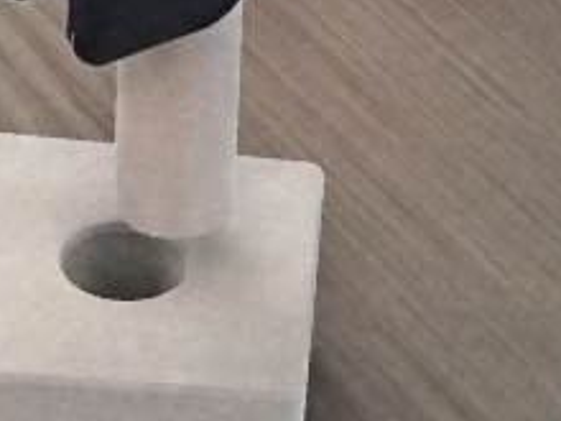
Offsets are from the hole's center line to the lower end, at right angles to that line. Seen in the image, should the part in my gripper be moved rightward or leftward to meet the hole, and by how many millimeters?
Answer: Leftward, 3.5 mm
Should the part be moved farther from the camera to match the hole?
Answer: No
